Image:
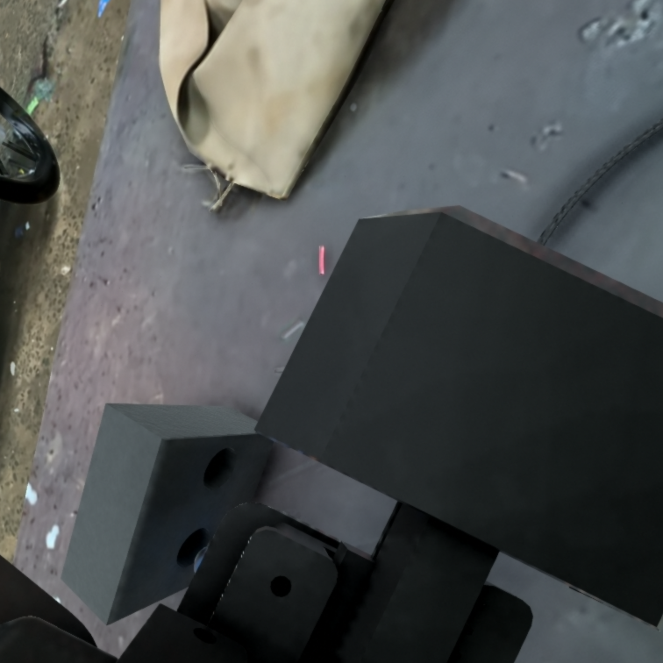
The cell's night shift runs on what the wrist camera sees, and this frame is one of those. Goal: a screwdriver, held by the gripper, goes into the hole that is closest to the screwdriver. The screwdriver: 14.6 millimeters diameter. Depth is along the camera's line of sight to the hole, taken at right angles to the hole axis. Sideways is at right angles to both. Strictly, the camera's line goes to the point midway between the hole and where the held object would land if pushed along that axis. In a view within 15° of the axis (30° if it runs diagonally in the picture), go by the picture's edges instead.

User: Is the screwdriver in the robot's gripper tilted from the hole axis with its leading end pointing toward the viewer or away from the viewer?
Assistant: Away
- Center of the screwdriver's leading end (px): [201, 555]
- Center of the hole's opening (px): [193, 547]
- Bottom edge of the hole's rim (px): [179, 566]
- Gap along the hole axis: 5 mm
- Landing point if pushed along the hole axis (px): [193, 548]
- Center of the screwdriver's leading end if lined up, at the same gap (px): [202, 554]
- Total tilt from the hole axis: 4.0°
